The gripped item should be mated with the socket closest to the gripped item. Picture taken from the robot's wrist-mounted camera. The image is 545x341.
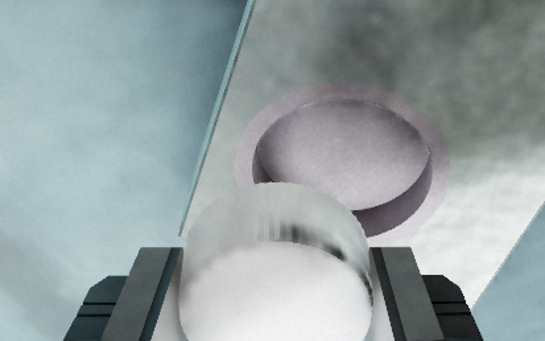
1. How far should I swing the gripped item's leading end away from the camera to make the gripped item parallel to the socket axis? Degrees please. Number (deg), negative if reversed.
-4
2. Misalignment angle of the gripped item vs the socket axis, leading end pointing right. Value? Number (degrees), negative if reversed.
-4
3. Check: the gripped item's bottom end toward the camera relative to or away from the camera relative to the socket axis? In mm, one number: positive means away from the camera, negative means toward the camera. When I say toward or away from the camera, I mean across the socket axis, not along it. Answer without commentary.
-6.0
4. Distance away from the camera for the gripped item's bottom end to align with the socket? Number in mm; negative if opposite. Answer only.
6.0
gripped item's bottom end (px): (277, 252)
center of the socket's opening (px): (341, 174)
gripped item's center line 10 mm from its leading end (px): (276, 291)
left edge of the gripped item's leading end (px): (184, 249)
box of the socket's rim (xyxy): [252, 99, 432, 240]
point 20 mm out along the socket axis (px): (338, 242)
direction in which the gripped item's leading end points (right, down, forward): [-0.02, -0.66, 0.75]
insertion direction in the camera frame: [0.05, -0.70, 0.71]
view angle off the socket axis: 39°
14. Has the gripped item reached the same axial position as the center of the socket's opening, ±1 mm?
no
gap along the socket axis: 30.1 mm
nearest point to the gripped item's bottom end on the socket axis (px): (337, 281)
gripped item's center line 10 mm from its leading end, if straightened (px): (272, 294)
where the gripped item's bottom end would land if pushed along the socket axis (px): (289, 145)
